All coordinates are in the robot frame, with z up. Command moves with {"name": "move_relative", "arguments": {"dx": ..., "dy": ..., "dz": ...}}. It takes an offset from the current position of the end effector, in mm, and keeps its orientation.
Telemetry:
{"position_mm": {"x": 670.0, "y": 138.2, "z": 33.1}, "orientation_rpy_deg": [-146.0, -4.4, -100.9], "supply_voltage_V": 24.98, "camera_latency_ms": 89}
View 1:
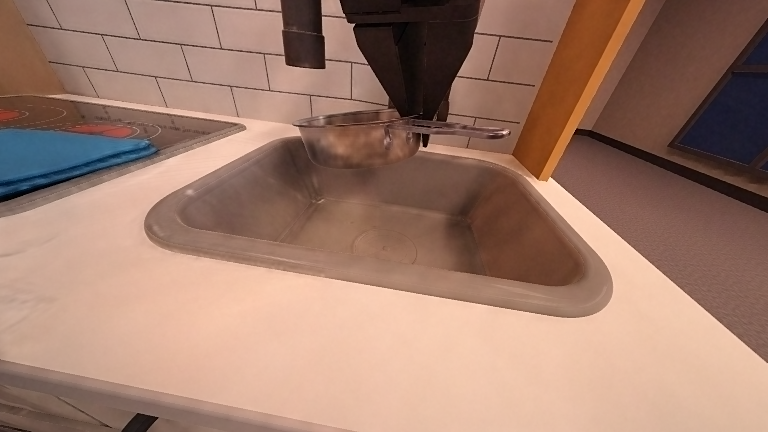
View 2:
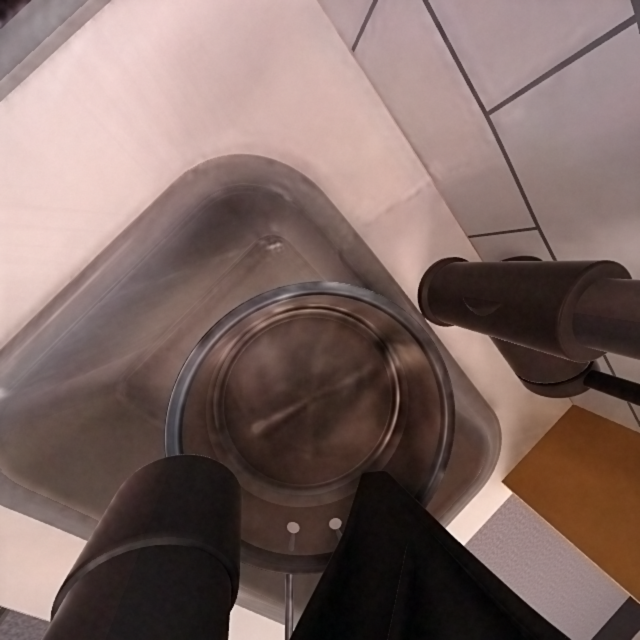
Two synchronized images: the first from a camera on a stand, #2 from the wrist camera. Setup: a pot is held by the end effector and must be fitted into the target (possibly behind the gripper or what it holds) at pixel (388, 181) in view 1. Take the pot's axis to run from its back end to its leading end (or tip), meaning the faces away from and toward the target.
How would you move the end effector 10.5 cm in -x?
{"name": "move_relative", "arguments": {"dx": -105.0, "dy": 0.0, "dz": 0.0}}
